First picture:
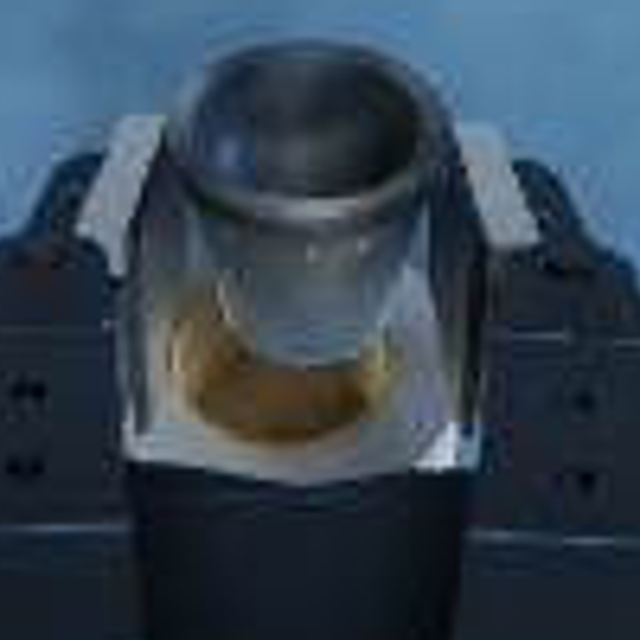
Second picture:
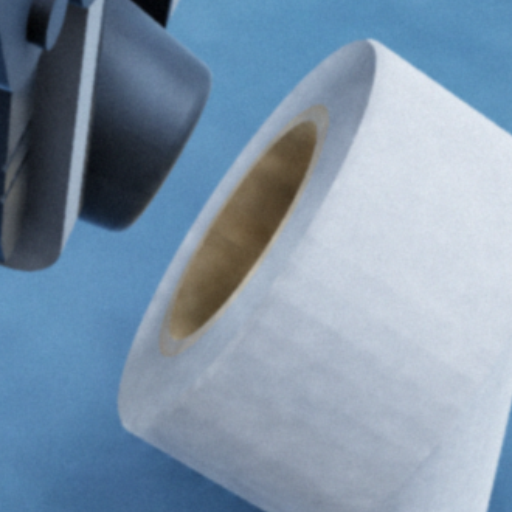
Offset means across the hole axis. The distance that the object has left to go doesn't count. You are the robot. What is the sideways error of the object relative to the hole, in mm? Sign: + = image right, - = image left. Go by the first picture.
+3.6 mm
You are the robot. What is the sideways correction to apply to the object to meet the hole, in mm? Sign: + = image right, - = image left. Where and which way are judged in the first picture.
-3.6 mm
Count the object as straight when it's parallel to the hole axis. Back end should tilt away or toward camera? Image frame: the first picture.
toward
